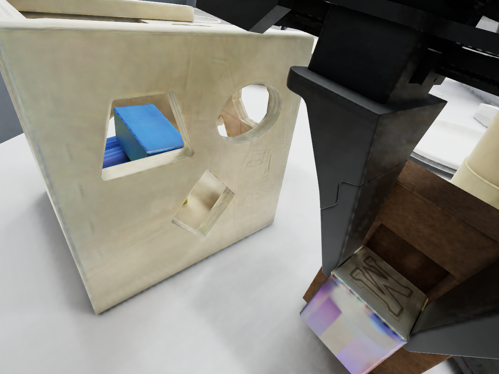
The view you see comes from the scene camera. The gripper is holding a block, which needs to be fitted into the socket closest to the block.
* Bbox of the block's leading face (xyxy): [331, 243, 430, 335]
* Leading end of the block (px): [374, 289]
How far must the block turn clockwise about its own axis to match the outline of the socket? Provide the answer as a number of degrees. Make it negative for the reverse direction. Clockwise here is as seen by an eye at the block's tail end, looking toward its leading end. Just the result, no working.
-1
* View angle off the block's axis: 36 degrees
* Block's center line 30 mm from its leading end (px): [343, 326]
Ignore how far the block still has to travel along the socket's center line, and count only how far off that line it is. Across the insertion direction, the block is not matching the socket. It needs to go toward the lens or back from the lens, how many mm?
Toward the lens, 10.2 mm.
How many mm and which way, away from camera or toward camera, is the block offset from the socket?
10.2 mm away from the camera.
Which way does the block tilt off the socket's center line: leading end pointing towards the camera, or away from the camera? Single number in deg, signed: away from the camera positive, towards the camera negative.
10
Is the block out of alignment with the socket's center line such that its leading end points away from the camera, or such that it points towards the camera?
Away
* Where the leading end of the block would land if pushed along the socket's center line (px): [380, 283]
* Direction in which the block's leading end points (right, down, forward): [0.69, -0.18, 0.70]
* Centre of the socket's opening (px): [392, 270]
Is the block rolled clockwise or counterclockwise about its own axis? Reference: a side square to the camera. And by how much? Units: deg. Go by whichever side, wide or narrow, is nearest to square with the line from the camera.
Clockwise, 3 degrees
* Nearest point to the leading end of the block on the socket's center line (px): [386, 276]
